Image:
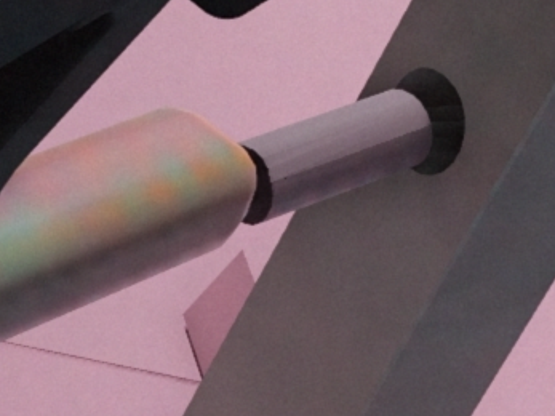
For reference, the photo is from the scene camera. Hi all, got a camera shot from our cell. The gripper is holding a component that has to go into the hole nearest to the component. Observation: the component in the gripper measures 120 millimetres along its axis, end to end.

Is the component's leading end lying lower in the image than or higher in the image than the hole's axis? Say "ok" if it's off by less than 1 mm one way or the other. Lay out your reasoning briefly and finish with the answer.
Leading end at [402, 127], hole at [426, 121]
Gap along the axis ≈ 4.0 mm
Pushed straight in, it lands at [428, 126]
Its miss has a component of 5.1 px toward the bottom of the picture
Scale that way ≈ 9.04 px/mm
Offset = 5.1 / 9.04 = 0.6 mm
Answer: ok
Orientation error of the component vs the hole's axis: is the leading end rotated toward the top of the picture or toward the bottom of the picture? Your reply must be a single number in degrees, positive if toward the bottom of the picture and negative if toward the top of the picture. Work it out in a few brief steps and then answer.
Leading end at [402, 127]
50 mm back along its center line: [90, 254]
If it were straight, that would be at [38, 143]
The difference has a component of 112.6 px toward the bottom of the picture
At about 10.13 px/mm, that's 112.6 / 10.13 = 11.1 mm
Its back end leans asin(11.1 / 50) = 13° that way, so its leading end points toward the top of the picture
Answer: -13
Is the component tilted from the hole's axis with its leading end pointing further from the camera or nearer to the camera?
further
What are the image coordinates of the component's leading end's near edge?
[433, 125]
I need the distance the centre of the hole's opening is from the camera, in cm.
35.8 cm
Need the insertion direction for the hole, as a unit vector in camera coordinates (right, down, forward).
[0.72, -0.06, 0.70]
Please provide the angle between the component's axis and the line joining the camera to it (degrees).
42
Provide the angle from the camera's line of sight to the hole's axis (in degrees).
46
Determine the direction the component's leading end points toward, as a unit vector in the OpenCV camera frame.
[0.61, -0.28, 0.74]
